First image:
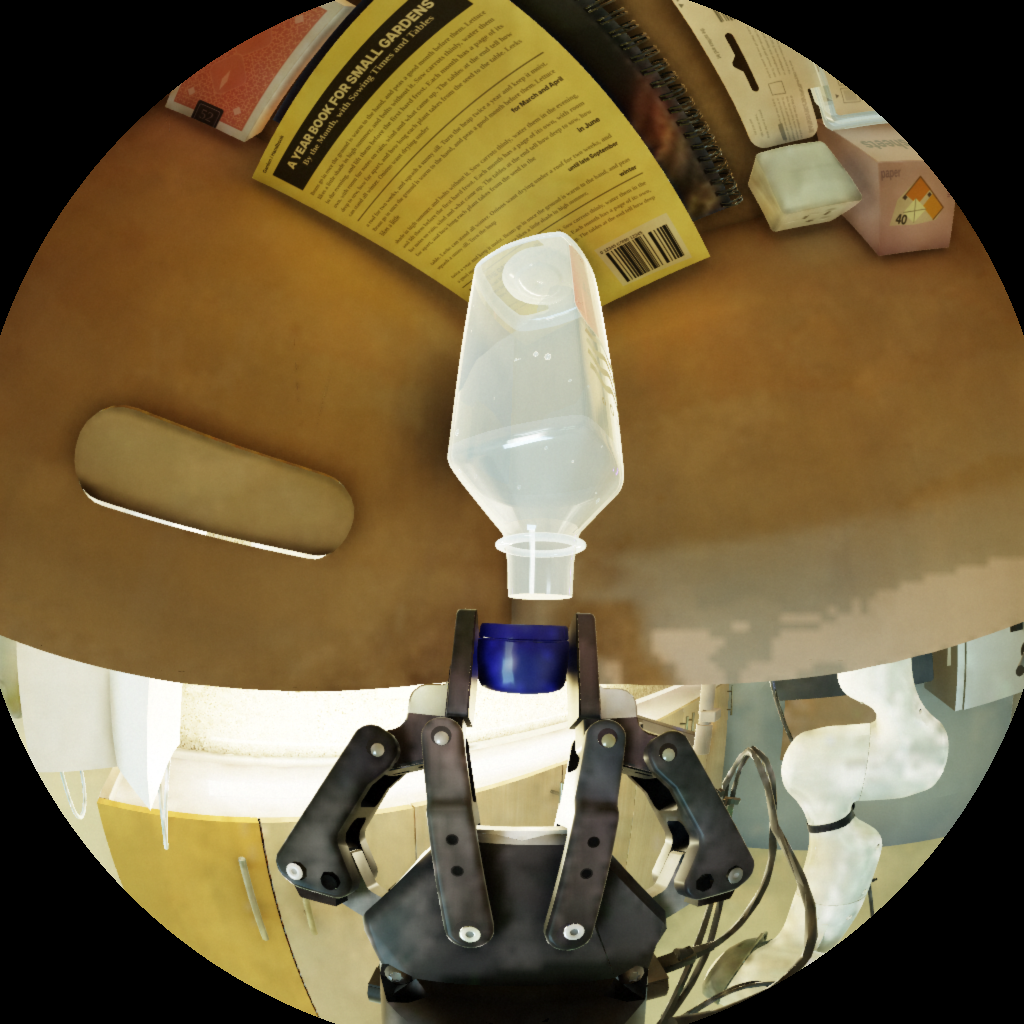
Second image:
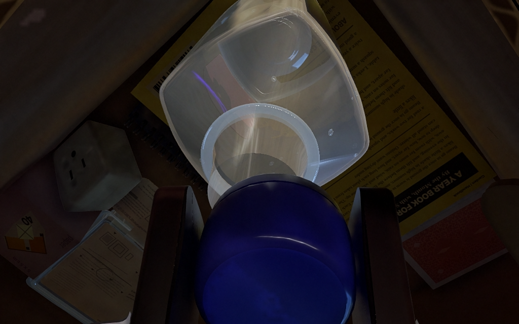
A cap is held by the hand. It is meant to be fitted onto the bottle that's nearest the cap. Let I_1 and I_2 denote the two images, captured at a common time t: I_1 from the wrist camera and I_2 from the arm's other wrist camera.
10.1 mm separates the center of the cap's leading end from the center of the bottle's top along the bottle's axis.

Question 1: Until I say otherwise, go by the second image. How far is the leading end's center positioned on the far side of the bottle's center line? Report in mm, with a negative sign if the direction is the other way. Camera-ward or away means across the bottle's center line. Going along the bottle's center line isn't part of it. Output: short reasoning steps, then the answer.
The second image: leading end at x=276, y=230, bottle at x=254, y=195
The first image: leading end at x=524, y=624, bottle at x=539, y=597
Let g be the gap along the axis, d the offset away from the second image's camera, and s the offset to the right in the second image
s ≈ 5.7 mm
In the second image it looks 6.9 mm out along the axis: 0.54 g + 0.84 d - 0.04 s = 6.9
In the first image it looks 9.7 mm out along the axis: 1.0 g - 0.09 d - 0.02 s = 9.7
Solving: g = 10.0 mm, d = 2.1 mm
Answer: 2.1
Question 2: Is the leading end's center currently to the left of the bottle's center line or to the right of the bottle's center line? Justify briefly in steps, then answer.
Leading end at x=276, y=230, bottle at x=254, y=195
Gap along the axis ≈ 10.1 mm
Pushed straight on, it lands at x=277, y=205
Its miss has a component of 23.6 px right
Scale that way ≈ 4.14 px/mm
Offset = 23.6 / 4.14 = 5.7 mm
Answer: Right
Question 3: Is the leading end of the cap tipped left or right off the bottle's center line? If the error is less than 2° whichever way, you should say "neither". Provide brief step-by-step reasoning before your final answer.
Leading end at x=276, y=230
20 mm back along its center line: x=274, y=296
If it were straight, that would be at x=272, y=297
The difference has a component of 1.1 px right
At about 5.53 px/mm, that's 1.1 / 5.53 = 0.2 mm
Its tail end leans asin(0.2 / 20) = 1° that way, so its leading end points left
Answer: neither
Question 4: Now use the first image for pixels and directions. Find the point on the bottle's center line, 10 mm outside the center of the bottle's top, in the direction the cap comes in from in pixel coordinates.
x=539, y=625
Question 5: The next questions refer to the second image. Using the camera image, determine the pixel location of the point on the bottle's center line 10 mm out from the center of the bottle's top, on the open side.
x=251, y=220
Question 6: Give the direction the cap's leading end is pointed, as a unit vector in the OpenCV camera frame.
[0.05, -0.45, 0.89]
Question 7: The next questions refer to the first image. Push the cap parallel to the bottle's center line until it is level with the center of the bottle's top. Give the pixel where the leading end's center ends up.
x=525, y=596
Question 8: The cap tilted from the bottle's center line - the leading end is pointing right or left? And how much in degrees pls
Right, 1°
